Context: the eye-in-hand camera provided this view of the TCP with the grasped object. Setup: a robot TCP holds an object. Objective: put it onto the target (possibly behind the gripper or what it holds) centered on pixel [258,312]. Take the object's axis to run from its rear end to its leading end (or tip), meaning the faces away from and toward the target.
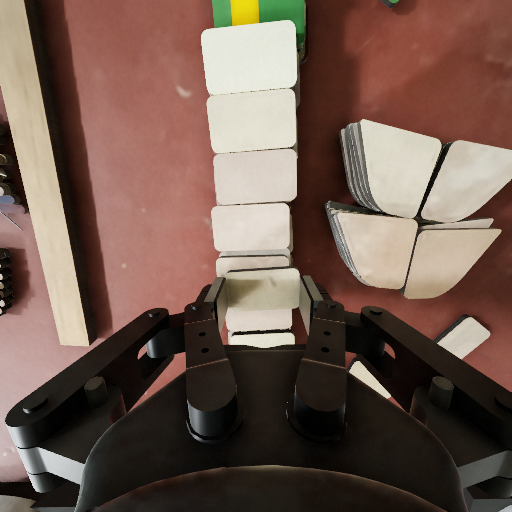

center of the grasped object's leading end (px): [263, 287]
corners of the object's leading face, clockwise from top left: [225, 270], [298, 265], [299, 304], [229, 308]
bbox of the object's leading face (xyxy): [225, 265, 299, 308]
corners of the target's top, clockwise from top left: [222, 296], [291, 292], [292, 328], [227, 332]
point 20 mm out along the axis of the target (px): [258, 329]
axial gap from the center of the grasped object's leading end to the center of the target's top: 5.3 mm
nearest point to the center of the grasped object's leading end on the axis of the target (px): [258, 316]
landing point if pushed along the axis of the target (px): [262, 284]
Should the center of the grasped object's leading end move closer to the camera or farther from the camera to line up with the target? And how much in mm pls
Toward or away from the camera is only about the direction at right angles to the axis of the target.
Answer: farther, 22.0 mm
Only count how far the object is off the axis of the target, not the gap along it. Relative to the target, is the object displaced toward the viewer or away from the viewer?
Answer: Toward the viewer
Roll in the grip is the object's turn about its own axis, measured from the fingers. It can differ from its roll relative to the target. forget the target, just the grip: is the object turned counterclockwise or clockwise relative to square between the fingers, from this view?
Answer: counterclockwise
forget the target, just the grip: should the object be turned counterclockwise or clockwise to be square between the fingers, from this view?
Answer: clockwise
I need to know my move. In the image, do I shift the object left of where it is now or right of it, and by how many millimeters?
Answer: Left of it, 3.1 mm
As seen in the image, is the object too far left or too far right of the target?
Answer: Too far right
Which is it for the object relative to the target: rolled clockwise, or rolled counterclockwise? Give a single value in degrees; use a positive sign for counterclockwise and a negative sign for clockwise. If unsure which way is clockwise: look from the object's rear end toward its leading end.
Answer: 0.0
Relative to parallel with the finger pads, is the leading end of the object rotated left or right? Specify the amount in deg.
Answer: Hard to tell from this view: probably between 13.0 degrees left and 20.0 degrees right. A closer look or another angle would help.
